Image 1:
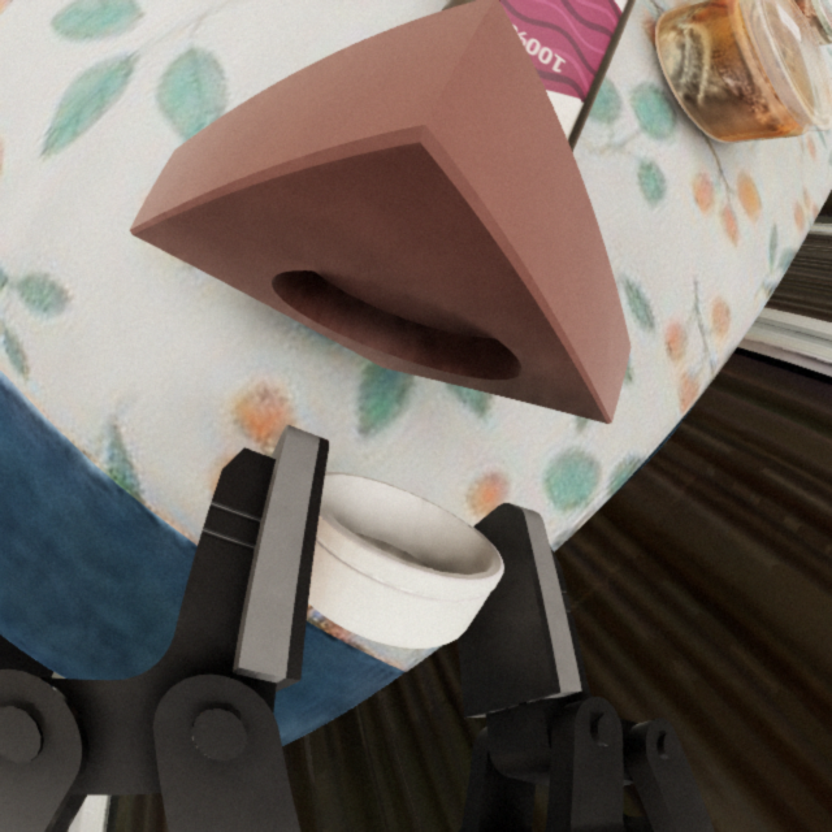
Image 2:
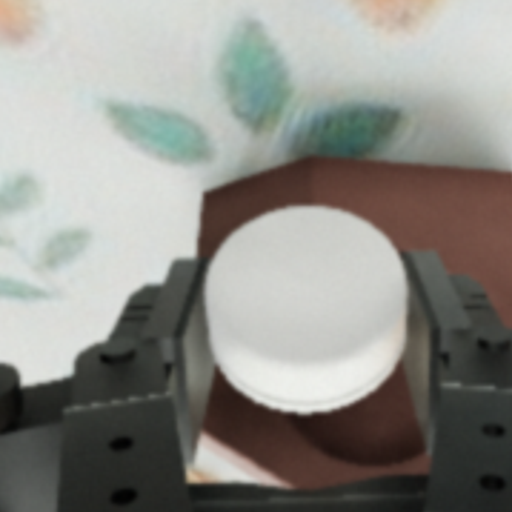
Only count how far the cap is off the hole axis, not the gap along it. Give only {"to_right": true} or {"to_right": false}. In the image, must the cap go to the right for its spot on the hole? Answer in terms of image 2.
{"to_right": true}
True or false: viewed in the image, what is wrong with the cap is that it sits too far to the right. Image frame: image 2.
False
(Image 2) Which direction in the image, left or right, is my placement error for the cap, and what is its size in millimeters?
Left, 13 mm
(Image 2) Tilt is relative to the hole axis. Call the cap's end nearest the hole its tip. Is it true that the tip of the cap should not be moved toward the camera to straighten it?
Yes
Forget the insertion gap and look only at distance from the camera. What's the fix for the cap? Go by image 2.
Move it away from the camera.
